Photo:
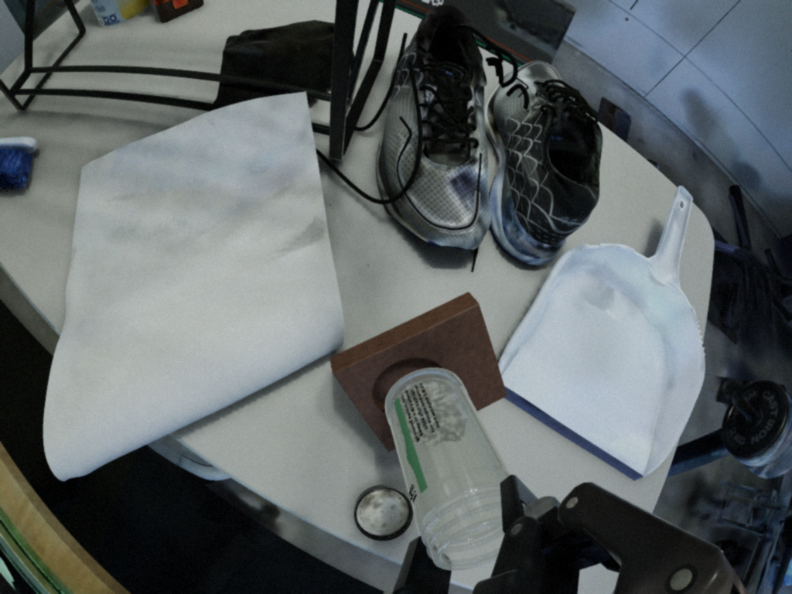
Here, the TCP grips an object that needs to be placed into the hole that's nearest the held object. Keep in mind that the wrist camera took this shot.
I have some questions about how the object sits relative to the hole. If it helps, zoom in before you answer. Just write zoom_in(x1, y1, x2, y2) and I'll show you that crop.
zoom_in(330, 264, 660, 594)
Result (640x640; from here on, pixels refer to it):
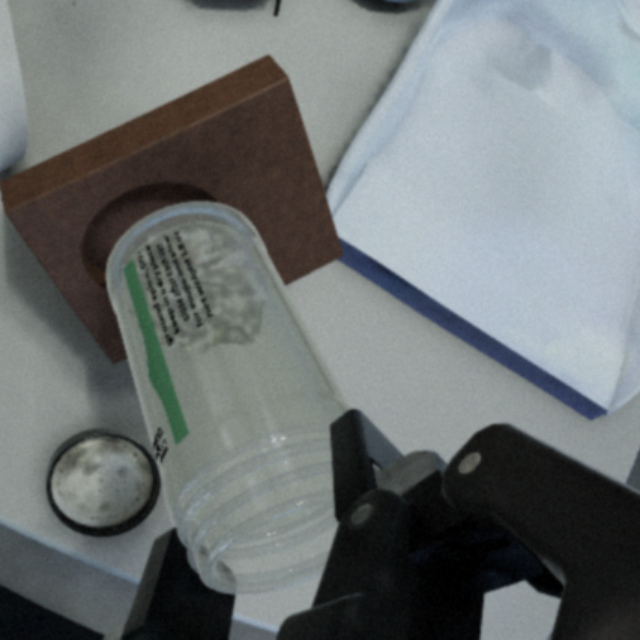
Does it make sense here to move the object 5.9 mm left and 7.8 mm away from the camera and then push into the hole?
Not yet. Swing the object's rear end 2° away from the camera, pivoting on its leading end. Then make that move, and push it straight in.
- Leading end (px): (183, 262)
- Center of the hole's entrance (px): (155, 242)
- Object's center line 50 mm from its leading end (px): (232, 384)
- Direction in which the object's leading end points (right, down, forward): [-0.19, -0.42, 0.89]
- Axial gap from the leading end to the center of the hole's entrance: 21.3 mm
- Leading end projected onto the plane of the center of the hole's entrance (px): (165, 220)
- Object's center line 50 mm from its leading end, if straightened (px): (236, 387)
